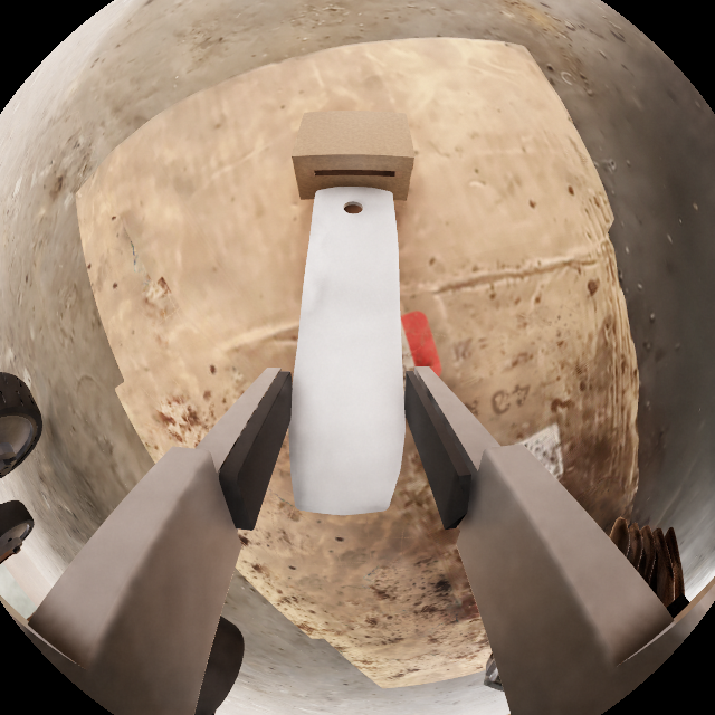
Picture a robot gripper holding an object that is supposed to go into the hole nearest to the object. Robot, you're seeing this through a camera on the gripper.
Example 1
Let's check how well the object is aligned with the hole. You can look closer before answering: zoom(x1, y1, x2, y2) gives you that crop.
zoom(150, 110, 580, 540)
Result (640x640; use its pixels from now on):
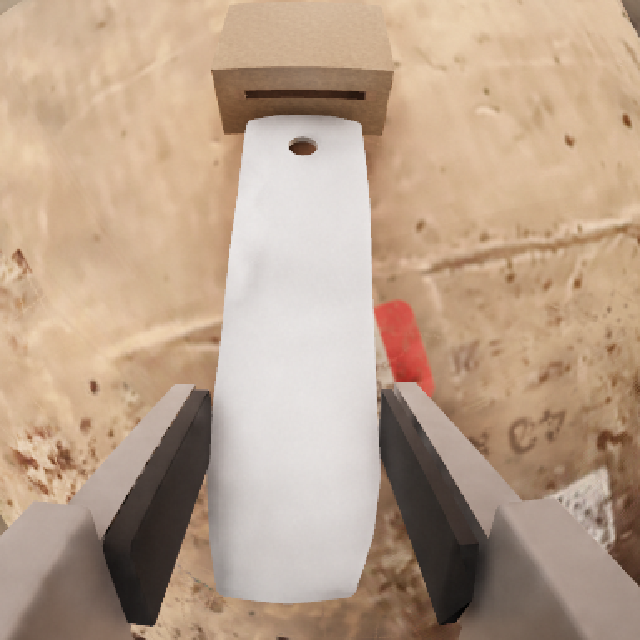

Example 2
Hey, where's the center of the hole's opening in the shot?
[305, 93]

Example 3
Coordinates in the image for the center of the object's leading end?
[306, 116]

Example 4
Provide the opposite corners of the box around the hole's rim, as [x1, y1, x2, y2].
[244, 90, 365, 100]

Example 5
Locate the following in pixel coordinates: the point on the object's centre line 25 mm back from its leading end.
[303, 172]

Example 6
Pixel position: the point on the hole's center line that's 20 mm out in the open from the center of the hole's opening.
[303, 140]

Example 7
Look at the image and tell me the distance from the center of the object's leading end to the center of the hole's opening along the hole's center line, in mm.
2.9

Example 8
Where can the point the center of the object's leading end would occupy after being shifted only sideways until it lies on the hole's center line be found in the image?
[305, 99]

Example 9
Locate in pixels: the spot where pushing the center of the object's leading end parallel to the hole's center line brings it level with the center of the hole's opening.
[306, 110]

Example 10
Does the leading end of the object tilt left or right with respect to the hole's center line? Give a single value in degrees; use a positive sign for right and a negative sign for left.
0.6

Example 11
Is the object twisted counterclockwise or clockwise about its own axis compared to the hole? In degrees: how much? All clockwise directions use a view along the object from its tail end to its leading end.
0.7 degrees clockwise

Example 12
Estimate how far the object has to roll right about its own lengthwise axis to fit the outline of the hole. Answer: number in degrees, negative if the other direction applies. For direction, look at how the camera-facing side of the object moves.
-0.7

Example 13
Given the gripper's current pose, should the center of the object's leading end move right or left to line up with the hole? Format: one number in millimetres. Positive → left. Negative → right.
0.4

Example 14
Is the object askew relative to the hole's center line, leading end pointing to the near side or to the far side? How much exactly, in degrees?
5.8 degrees to the far side

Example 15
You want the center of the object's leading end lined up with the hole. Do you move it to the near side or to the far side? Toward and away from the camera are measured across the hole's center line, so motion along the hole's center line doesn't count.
Near side
